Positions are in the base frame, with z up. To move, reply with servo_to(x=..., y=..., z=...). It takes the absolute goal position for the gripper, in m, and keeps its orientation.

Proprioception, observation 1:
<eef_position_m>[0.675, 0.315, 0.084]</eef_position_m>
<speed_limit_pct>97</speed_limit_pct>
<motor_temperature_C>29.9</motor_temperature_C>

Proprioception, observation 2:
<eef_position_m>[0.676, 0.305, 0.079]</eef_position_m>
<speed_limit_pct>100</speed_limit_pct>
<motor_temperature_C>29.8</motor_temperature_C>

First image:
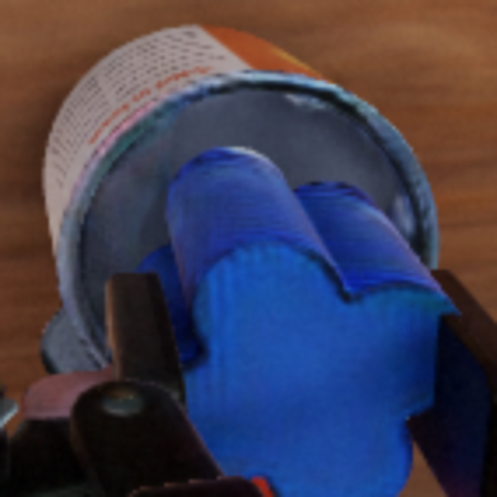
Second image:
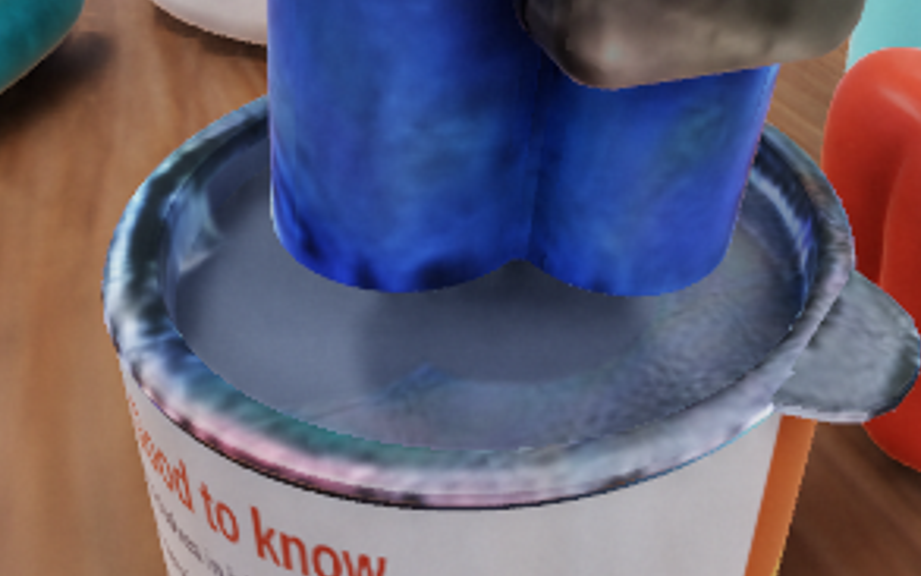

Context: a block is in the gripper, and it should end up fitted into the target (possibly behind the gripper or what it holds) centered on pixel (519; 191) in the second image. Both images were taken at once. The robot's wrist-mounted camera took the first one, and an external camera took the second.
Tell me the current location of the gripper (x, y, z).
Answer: [0.676, 0.305, 0.079]

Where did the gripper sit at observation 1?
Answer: [0.675, 0.315, 0.084]

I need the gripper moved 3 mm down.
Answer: servo_to(x=0.676, y=0.305, z=0.076)

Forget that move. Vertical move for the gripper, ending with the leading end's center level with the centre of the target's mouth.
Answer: servo_to(x=0.676, y=0.305, z=0.075)
